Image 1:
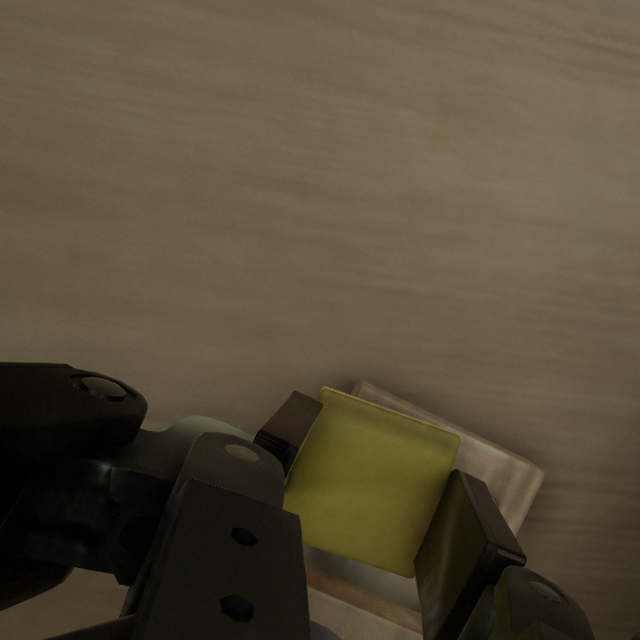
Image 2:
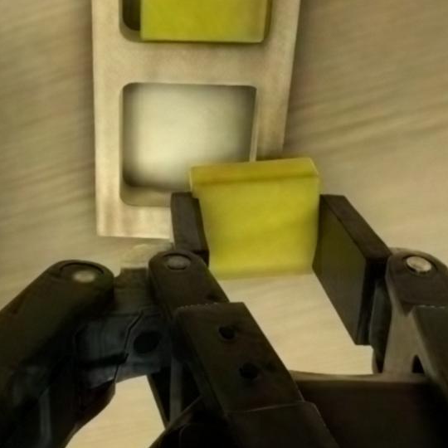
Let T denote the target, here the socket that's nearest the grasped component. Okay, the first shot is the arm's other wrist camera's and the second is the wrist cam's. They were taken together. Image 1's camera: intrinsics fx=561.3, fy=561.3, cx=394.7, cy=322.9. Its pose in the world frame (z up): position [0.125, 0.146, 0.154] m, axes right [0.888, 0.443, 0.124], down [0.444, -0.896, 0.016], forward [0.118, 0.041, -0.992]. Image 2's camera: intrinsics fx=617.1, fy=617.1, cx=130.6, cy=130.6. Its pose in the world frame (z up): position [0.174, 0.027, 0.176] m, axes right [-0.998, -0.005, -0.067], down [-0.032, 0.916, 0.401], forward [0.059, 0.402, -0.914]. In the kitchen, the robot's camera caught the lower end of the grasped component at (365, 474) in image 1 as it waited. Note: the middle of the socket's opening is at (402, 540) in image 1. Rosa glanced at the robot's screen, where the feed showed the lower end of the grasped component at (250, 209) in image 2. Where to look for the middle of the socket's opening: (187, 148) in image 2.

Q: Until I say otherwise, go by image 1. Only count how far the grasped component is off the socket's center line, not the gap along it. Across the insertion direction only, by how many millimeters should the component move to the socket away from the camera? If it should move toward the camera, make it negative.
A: +22.1 mm
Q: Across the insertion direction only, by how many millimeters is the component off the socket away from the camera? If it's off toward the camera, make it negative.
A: -22.1 mm
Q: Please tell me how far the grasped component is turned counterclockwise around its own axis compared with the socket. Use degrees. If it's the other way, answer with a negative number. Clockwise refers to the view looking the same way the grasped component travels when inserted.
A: 6
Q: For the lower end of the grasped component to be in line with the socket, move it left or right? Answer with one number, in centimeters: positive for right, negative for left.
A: 0.38
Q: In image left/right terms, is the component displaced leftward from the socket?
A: Yes
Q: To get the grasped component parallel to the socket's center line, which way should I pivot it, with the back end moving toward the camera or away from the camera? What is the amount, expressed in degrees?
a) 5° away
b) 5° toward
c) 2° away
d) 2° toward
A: a
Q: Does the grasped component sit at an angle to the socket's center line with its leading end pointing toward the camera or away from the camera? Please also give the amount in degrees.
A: away, 5°
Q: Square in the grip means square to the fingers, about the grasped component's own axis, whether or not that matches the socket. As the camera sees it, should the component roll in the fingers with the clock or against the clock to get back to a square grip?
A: with the clock
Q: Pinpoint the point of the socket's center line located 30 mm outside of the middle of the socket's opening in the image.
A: (422, 600)
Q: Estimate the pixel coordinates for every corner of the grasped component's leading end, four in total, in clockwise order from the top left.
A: (322, 384), (452, 431), (407, 563), (273, 518)
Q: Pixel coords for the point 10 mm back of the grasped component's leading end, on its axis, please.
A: (367, 483)
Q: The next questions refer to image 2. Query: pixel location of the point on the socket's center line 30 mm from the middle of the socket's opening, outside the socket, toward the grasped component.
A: (189, 201)
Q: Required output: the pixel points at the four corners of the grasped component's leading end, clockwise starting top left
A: (188, 165), (311, 155), (307, 250), (195, 258)
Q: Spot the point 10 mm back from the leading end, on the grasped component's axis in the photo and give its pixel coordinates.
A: (256, 231)
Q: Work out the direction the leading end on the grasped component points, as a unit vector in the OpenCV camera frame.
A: [0.02, -0.46, 0.89]
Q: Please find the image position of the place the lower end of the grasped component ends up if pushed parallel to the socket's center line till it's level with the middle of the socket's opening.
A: (246, 192)
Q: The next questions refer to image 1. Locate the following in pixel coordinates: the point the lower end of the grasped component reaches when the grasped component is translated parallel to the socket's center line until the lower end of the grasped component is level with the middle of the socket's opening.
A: (362, 462)
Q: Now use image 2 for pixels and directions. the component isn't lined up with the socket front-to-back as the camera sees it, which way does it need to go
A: forward, toward the camera
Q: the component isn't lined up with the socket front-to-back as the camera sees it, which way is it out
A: back, away from the camera
